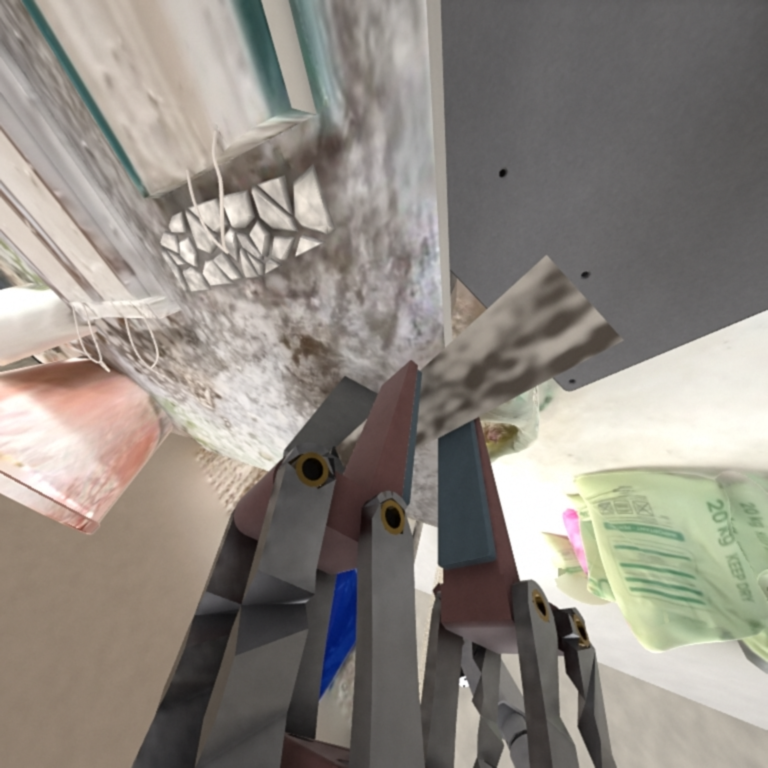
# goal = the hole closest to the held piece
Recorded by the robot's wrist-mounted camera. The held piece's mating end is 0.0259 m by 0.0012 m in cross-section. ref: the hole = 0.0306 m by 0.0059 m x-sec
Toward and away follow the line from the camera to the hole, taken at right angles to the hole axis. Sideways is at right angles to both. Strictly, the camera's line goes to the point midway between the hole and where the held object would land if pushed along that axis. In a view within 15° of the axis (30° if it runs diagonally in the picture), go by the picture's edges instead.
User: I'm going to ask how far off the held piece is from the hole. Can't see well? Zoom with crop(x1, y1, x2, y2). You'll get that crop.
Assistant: crop(260, 330, 490, 560)
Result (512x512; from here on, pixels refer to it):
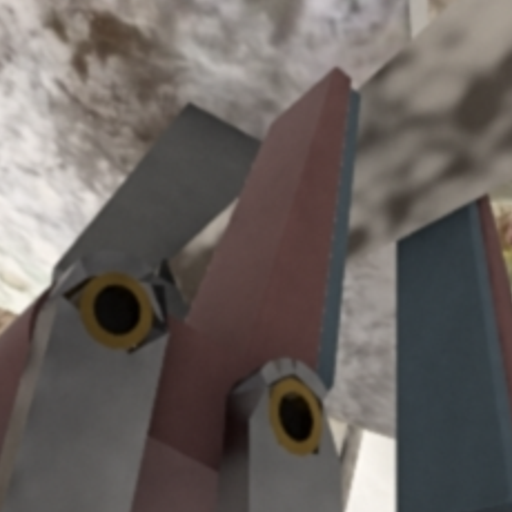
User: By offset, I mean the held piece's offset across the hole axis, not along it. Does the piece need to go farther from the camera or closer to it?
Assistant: Farther from the camera, by 6.8 mm.
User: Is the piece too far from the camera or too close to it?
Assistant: Too close to the camera, by 6.8 mm.
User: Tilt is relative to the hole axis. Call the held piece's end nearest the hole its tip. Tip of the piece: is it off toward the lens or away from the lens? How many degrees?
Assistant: Toward the lens, 10°
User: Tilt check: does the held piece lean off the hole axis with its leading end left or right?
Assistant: left
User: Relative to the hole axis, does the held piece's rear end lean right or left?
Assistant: right
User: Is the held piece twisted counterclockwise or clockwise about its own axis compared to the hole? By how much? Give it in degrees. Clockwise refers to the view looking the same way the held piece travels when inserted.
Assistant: clockwise, 14 degrees
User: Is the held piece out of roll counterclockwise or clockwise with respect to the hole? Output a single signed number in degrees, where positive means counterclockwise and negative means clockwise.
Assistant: -14
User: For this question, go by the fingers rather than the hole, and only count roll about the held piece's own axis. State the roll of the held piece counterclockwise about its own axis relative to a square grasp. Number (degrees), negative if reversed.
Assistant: -22
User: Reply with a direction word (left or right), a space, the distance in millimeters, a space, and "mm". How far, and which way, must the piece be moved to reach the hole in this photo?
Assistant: right 3.1 mm
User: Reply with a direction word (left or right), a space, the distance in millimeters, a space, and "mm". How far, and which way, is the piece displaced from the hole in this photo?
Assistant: left 3.1 mm
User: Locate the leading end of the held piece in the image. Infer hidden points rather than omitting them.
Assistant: (186, 302)
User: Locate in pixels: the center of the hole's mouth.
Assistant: (204, 291)
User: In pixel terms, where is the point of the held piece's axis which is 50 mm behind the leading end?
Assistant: (305, 219)
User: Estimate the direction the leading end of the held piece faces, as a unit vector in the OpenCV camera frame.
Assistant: [-0.63, 0.56, 0.53]
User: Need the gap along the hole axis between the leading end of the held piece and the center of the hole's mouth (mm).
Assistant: 2.4 mm
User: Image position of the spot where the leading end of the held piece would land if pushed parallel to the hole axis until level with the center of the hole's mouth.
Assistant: (184, 306)
